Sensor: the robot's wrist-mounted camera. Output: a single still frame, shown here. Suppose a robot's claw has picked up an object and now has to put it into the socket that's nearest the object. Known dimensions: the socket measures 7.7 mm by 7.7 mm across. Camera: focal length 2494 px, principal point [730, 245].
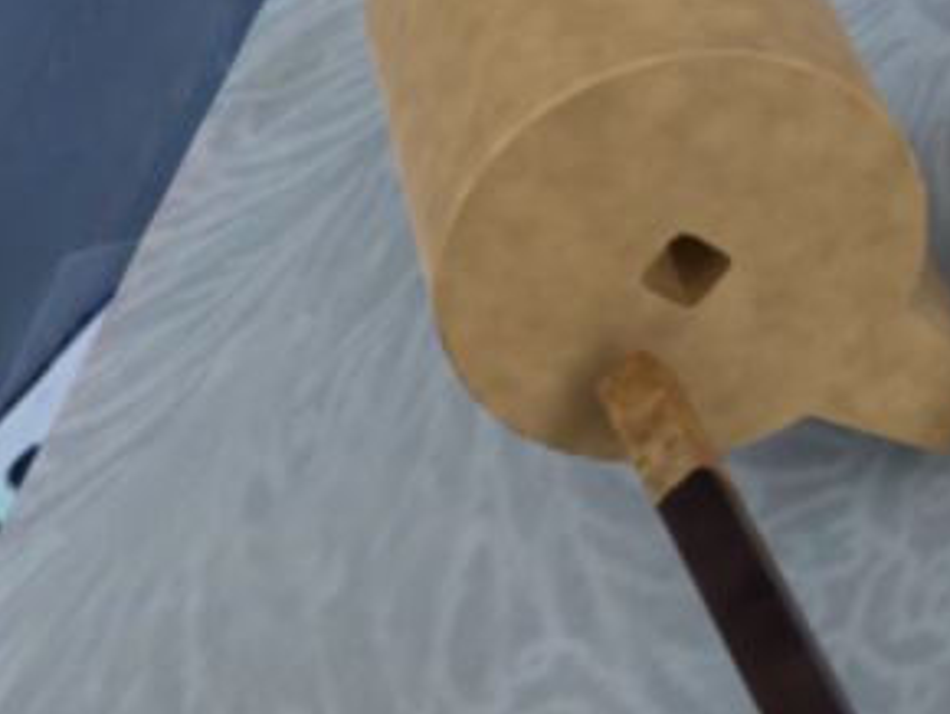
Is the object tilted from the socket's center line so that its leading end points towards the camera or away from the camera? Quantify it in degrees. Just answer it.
away, 4°
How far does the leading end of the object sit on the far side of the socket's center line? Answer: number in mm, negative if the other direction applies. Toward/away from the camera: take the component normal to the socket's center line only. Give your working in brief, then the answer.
Leading end at [634, 380], socket at [686, 270]
Gap along the axis ≈ 6.5 mm
Pushed straight in, it lands at [622, 341]
Its miss has a component of 45.0 px away from the camera
Scale that way ≈ 7.49 px/mm
Offset = 45.0 / 7.49 = 6.0 mm
So: 6.0
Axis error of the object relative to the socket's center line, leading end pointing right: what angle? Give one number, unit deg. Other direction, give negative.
-5
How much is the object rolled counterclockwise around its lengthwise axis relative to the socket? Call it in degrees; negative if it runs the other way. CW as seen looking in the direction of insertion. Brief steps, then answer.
Across its leading end, its midline runs from [610, 402] to [659, 357]
Matched to the socket, that would run from [615, 406] to [654, 354]
So it's rolled about 12° clockwise
So: -12
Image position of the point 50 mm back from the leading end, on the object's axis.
[795, 688]
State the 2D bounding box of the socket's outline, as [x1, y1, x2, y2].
[635, 228, 737, 311]
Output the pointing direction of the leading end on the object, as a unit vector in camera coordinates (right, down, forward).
[-0.31, -0.49, 0.82]
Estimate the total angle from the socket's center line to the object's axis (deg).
7°
